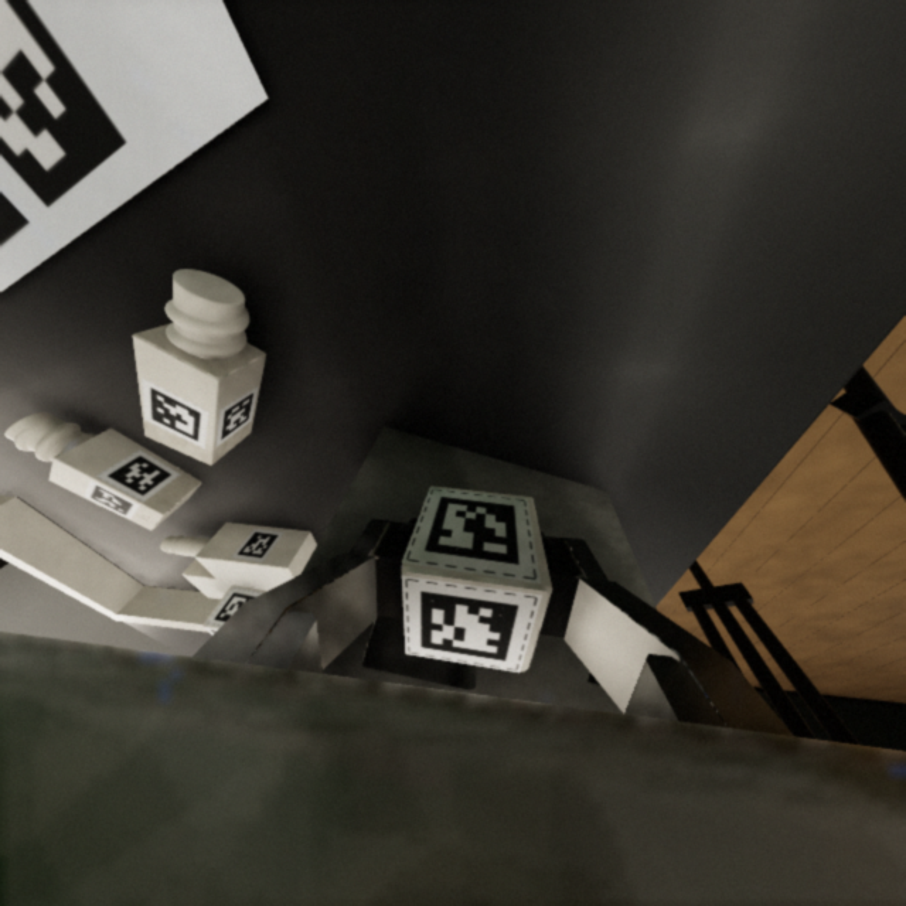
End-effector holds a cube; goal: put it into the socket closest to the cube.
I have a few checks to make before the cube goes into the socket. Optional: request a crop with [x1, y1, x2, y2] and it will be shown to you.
[360, 480, 660, 780]
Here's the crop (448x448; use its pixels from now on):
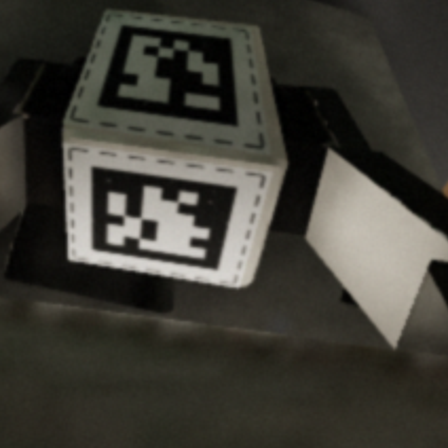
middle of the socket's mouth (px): (104, 201)
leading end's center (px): (163, 189)
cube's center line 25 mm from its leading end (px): (175, 90)
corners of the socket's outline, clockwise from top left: (51, 112), (180, 145), (173, 316), (0, 277)
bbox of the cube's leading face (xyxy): [64, 117, 252, 293]
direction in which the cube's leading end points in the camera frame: [-0.05, 0.89, 0.45]
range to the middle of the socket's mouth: 10.0 cm
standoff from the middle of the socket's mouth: 11.6 mm
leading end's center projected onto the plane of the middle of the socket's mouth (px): (147, 211)
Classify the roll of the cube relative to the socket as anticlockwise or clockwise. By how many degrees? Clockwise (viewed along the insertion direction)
clockwise, 2 degrees
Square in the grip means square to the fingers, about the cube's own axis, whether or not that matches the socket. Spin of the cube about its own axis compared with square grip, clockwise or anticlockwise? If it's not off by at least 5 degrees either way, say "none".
none
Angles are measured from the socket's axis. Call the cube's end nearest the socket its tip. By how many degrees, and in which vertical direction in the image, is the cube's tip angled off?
13° down
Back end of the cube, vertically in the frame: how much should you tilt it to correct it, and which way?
13°, down
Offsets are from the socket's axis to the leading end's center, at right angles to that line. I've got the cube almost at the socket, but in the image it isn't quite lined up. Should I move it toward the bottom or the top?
top
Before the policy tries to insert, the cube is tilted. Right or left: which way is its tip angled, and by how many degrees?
Right, 12 degrees
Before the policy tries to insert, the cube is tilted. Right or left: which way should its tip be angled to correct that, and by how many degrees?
Left, 12 degrees
